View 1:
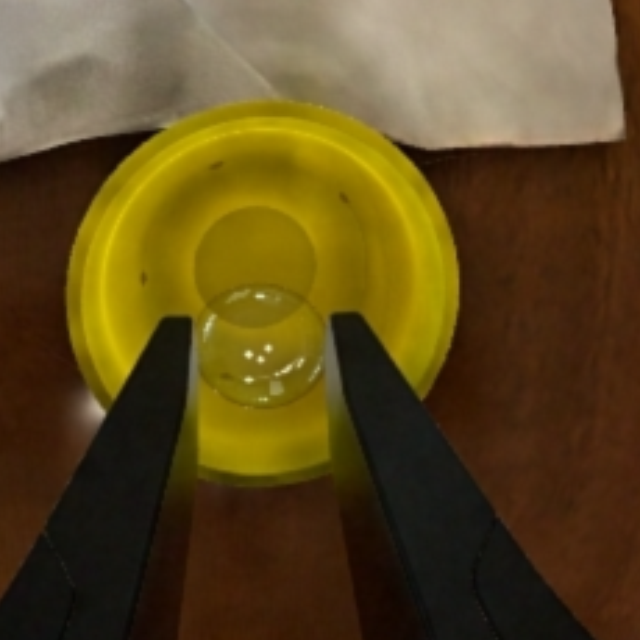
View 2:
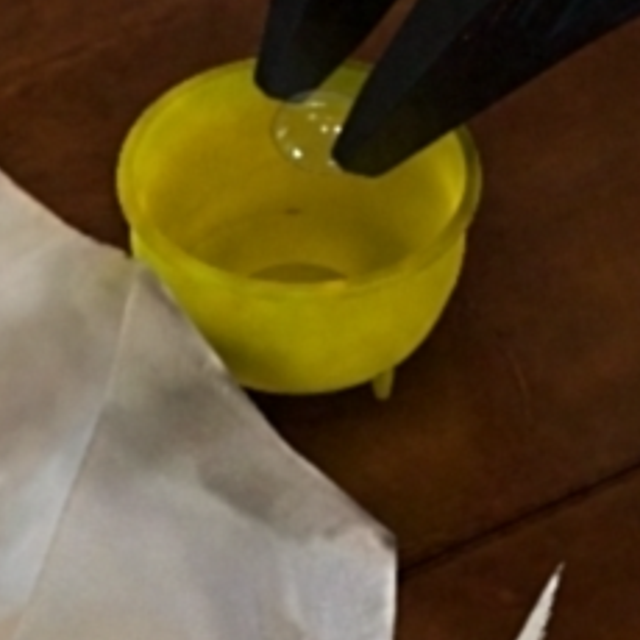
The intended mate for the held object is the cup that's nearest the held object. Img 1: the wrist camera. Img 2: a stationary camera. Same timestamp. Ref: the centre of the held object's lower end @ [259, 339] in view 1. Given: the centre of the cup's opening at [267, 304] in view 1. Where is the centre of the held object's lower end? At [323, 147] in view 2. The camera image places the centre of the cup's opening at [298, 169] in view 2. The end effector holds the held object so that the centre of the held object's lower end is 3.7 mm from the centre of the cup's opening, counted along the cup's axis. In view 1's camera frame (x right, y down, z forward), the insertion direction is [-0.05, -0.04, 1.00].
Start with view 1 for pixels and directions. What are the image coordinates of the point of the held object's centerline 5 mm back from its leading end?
[262, 354]
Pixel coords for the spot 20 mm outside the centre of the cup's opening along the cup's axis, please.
[279, 339]
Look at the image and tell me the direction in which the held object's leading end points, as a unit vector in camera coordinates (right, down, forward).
[-0.07, -0.21, 0.98]
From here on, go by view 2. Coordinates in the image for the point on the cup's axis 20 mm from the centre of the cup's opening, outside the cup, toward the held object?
[297, 79]
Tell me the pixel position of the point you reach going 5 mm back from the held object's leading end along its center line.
[327, 123]
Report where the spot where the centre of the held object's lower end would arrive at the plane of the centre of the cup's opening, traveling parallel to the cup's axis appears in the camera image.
[323, 164]
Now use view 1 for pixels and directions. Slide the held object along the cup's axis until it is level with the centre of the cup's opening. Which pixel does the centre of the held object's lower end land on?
[258, 332]
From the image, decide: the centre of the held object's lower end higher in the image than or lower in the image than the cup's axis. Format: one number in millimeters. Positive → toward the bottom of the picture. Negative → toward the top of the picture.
4
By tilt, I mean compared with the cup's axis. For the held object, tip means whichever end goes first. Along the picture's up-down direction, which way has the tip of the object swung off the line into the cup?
Upward
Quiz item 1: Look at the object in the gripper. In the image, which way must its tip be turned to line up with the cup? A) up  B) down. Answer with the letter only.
B
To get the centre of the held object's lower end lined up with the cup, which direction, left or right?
Right
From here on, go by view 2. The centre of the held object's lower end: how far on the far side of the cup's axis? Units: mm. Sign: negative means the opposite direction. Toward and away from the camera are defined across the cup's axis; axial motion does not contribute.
1
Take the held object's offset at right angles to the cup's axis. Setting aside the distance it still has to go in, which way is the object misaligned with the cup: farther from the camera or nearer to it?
Farther
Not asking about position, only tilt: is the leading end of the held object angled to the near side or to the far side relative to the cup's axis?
Near side
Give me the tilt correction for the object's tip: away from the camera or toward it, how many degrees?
Away from the camera, 7°
